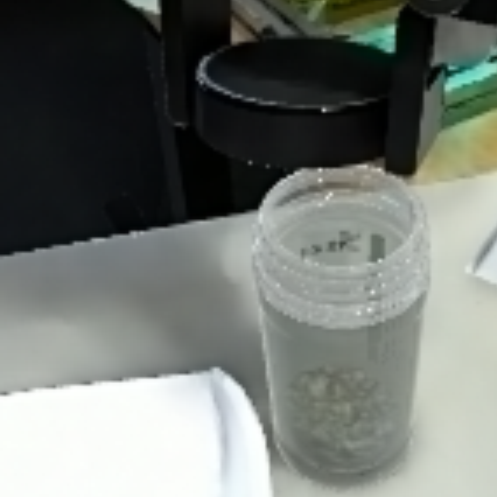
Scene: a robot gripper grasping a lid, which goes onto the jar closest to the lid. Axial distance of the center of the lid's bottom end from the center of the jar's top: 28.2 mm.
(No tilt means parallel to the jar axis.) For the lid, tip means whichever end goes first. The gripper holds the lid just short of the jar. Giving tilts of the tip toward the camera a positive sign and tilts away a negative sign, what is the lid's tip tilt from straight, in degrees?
+11°
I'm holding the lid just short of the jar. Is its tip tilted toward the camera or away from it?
Toward the camera.
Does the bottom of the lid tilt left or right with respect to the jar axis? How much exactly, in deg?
left, 3 degrees
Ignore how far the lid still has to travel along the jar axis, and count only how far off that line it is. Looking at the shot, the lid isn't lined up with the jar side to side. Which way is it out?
Left
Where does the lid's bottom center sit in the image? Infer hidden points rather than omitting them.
[303, 120]
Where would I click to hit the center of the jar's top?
[342, 213]
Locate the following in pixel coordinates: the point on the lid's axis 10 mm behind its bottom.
[305, 80]
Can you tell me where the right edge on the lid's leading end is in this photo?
[411, 124]
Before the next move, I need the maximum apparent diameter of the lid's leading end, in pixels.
216 px
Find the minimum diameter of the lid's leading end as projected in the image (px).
87 px
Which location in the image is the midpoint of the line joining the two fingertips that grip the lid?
[300, 140]
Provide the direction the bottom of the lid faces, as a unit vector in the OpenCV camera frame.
[-0.09, 0.87, 0.49]
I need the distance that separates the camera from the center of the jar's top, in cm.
19.8 cm
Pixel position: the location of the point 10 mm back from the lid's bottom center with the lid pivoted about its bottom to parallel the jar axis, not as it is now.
[302, 83]
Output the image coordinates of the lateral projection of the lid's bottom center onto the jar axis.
[342, 120]
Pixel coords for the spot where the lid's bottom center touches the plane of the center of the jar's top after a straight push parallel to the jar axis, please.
[306, 213]
